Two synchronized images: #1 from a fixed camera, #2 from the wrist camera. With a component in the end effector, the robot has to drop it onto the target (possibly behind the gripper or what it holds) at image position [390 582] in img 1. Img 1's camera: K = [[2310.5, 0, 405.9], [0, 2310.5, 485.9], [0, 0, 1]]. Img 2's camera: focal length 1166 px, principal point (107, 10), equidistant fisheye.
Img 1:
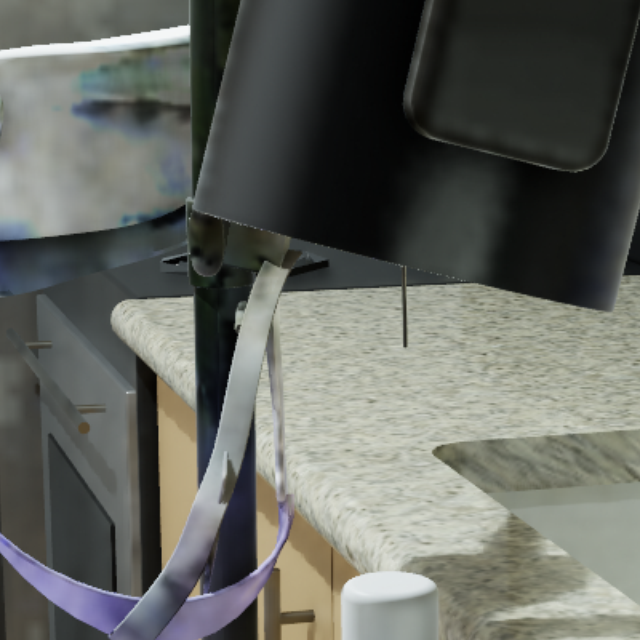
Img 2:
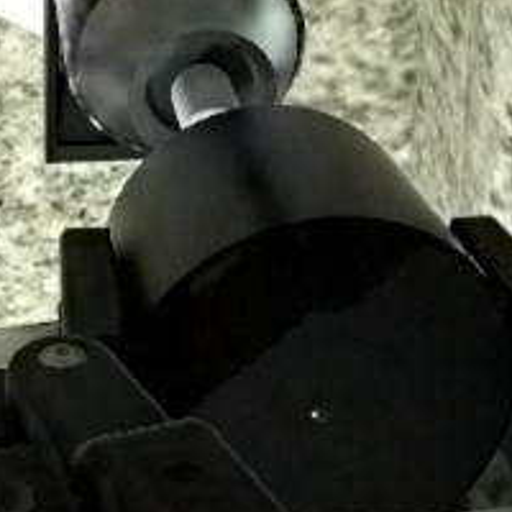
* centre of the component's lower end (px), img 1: (402, 261)
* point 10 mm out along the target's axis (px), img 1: (390, 503)
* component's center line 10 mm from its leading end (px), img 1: (423, 179)
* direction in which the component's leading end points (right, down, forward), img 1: [-0.24, 0.96, 0.12]
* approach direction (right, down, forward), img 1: [0.00, 0.97, 0.24]
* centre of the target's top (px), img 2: (217, 135)
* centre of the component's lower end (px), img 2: (263, 259)
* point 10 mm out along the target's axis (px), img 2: (228, 164)
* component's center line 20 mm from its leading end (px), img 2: (285, 314)
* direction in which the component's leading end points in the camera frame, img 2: [-0.04, -0.20, 0.98]
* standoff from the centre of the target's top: 39.4 mm
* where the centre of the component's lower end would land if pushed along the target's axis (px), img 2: (215, 128)
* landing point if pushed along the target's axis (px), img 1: (402, 580)
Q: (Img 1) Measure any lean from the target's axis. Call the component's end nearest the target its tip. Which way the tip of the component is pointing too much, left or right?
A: It points too much to the left.
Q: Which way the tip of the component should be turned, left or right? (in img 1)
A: It should be turned to the right.
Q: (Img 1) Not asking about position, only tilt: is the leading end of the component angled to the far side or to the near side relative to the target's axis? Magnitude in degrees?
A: 7° to the near side
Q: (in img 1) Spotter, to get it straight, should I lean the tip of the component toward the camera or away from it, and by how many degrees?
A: Away from the camera, 7°
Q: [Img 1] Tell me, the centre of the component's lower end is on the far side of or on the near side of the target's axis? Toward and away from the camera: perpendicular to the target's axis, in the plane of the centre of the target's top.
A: far side
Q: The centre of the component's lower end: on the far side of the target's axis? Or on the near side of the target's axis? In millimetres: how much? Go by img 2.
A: 1.7 mm to the near side
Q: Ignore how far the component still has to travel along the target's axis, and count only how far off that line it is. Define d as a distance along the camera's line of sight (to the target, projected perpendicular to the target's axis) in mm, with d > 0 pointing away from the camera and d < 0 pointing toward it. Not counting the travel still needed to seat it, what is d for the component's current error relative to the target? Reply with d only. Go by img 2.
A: -1.7
